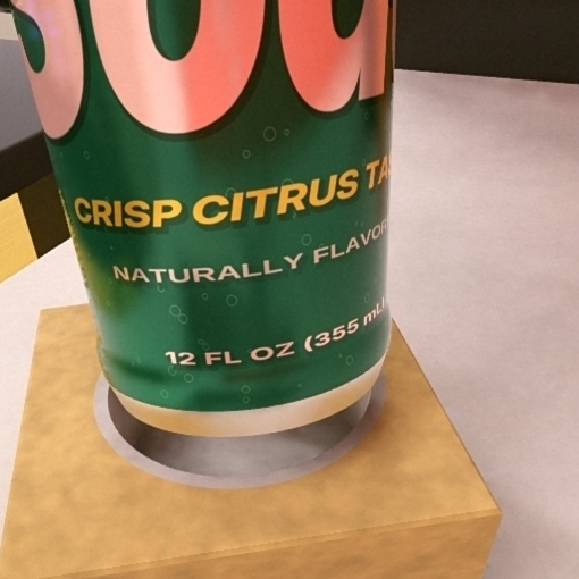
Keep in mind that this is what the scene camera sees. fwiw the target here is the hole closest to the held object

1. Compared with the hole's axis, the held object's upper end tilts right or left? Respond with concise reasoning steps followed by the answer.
Lower end at [248, 368]
50 mm back along its center line: [213, 77]
If it were straight, that would be at [227, 88]
The difference has a component of 13.2 px left
At about 6.74 px/mm, that's 13.2 / 6.74 = 2.0 mm
Its upper end leans asin(2.0 / 50) = 2° that way, so its lower end points right
So: left
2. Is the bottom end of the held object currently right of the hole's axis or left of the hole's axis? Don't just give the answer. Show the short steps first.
Lower end at [248, 368], hole at [238, 380]
Gap along the axis ≈ 8.4 mm
Pushed straight in, it lands at [250, 401]
Its miss has a component of 10.1 px right
Scale that way ≈ 4.8 px/mm
Offset = 10.1 / 4.8 = 2.1 mm
So: right
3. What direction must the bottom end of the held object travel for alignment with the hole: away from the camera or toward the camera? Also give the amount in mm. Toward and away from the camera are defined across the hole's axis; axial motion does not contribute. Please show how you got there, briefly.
Lower end at [248, 368], hole at [238, 380]
Gap along the axis ≈ 8.4 mm
Pushed straight in, it lands at [250, 401]
Its miss has a component of 21.8 px toward the camera
Scale that way ≈ 3.05 px/mm
Offset = 21.8 / 3.05 = 7.1 mm
So: away, 7.1 mm
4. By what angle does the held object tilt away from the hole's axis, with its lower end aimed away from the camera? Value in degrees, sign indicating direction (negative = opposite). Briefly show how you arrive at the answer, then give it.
If it were straight, the held object would be seen about 53° from end-on
It's seen about 64° from end-on
Its upper end leans 64 - 53 = 11° away from the camera, so its lower end points toward the camera
So: -11
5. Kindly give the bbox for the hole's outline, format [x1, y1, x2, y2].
[107, 309, 371, 476]
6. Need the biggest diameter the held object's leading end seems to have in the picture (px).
267 px
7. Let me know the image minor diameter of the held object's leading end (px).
118 px
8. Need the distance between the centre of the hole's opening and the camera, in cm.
13.7 cm
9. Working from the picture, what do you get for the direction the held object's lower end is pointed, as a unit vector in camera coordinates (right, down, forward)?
[0.11, 0.85, 0.52]
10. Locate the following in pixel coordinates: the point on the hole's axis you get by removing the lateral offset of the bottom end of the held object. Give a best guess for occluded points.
[235, 348]
